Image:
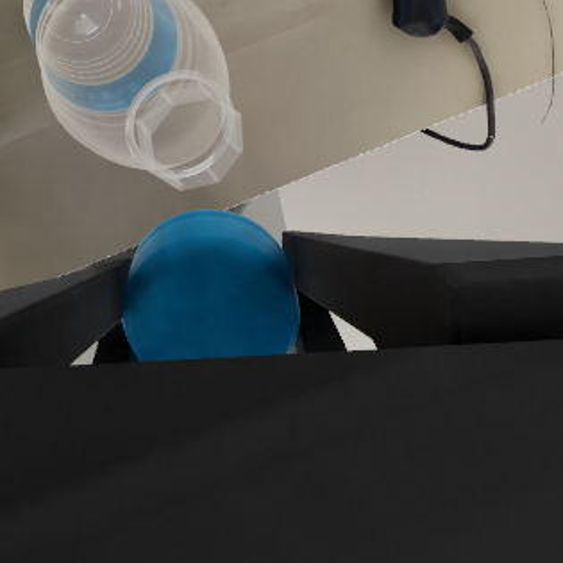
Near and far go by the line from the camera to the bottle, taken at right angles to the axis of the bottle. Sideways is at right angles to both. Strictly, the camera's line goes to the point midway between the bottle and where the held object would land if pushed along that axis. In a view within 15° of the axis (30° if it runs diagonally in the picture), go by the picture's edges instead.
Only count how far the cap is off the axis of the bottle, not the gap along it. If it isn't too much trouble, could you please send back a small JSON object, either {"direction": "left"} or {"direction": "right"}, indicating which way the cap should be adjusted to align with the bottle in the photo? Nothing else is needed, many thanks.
{"direction": "right"}
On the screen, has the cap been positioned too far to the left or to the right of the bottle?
It has been positioned too far to the left.
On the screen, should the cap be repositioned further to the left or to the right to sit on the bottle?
It should be repositioned further to the right.
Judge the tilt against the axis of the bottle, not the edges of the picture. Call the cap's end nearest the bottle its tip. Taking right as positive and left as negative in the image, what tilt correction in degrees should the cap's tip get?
-12.4°
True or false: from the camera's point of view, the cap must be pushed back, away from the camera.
False
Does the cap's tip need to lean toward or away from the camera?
It needs to lean toward the camera.
